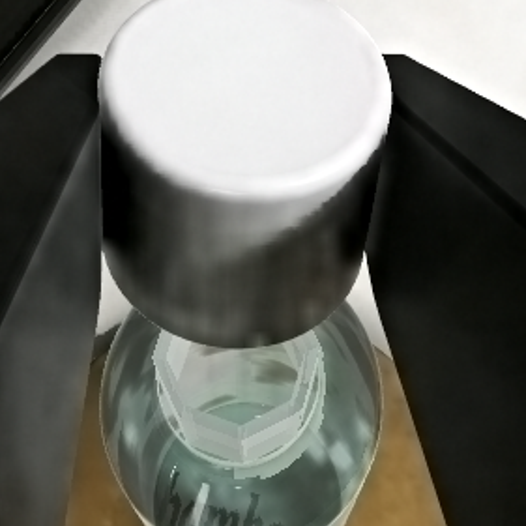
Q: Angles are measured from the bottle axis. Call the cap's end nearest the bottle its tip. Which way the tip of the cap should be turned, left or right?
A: It should be turned to the right.
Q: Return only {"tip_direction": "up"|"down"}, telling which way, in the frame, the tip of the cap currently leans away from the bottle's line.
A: {"tip_direction": "down"}
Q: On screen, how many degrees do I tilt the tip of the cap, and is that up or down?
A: 17°, up
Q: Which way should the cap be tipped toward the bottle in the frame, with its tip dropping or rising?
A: rising
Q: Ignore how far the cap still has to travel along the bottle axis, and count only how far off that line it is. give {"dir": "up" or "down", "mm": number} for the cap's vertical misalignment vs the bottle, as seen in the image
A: {"dir": "up", "mm": 3.7}
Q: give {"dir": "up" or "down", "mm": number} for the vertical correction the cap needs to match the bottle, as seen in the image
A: {"dir": "down", "mm": 3.7}
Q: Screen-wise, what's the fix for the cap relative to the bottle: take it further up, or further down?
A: Take it further down on the screen.
